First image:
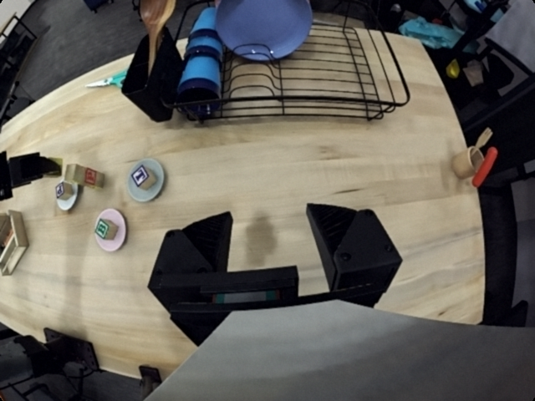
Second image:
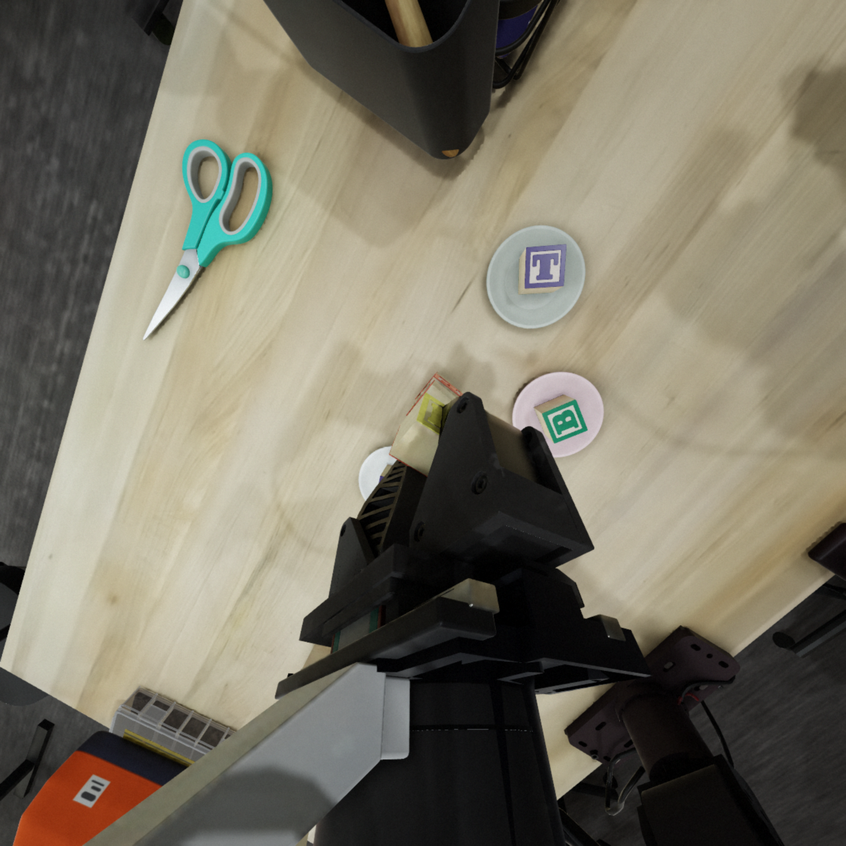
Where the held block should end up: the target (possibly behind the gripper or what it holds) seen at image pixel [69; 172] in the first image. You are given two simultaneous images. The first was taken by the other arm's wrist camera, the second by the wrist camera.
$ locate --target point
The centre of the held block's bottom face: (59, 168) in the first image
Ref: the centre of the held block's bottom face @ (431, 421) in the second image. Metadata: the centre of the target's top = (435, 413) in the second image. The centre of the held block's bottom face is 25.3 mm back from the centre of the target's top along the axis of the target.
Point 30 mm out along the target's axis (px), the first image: (57, 167)
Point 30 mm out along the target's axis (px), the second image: (431, 423)
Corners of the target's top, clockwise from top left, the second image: (431, 383), (465, 411), (438, 442), (405, 415)
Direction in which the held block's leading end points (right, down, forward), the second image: [0.16, -0.56, 0.81]
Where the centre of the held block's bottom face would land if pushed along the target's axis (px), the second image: (434, 413)
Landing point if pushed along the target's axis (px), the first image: (69, 172)
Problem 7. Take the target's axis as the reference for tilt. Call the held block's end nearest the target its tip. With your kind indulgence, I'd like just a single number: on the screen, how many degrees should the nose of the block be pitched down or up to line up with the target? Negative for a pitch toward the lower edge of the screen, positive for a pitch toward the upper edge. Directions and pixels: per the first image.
-14°
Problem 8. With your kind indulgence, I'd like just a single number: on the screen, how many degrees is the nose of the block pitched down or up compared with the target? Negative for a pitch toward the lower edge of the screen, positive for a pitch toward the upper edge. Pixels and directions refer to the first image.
+14°
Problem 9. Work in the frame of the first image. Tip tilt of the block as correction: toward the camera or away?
As correction, the tip should be tilted 16° away from the camera.
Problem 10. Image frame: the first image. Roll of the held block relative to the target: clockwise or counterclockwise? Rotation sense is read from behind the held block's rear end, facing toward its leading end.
Counterclockwise
